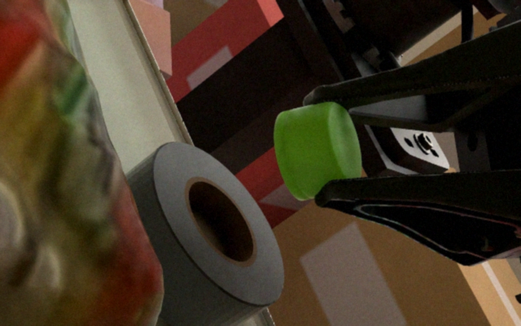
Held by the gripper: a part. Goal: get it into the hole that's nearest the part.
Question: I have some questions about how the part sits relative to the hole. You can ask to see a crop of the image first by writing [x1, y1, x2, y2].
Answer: [90, 56, 360, 326]
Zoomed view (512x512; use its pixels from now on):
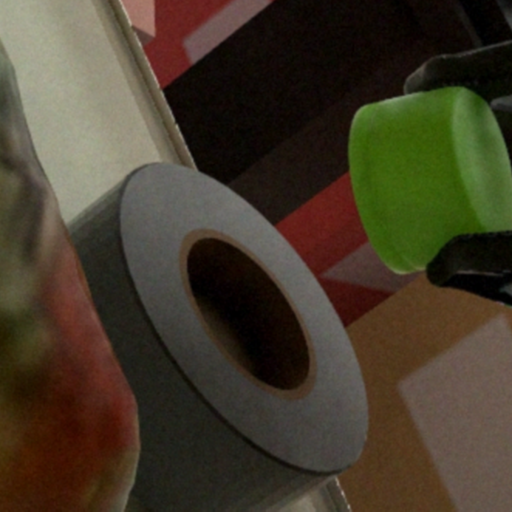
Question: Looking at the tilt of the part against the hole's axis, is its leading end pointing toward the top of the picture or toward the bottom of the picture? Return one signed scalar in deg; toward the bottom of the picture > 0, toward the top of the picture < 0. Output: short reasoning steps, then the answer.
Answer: Leading end at (383, 189)
10 mm back along its center line: (437, 177)
If it were straight, that would be at (428, 157)
The difference has a component of 21.4 px toward the bottom of the picture
At about 5.91 px/mm, that's 21.4 / 5.91 = 3.6 mm
Its rear end leans asin(3.6 / 10) = 21° that way, so its leading end points toward the top of the picture
So: -21
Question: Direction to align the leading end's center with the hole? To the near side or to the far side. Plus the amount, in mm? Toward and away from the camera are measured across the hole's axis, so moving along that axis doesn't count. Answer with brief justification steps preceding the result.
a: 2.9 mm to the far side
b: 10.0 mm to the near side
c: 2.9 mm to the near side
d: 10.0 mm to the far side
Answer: Leading end at (383, 189), hole at (249, 312)
Gap along the axis ≈ 36.0 mm
Pushed straight in, it lands at (231, 300)
Its miss has a component of 7.3 px to the near side
Scale that way ≈ 2.5 px/mm
Offset = 7.3 / 2.5 = 2.9 mm
So: a
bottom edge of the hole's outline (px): (301, 385)
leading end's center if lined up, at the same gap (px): (401, 203)
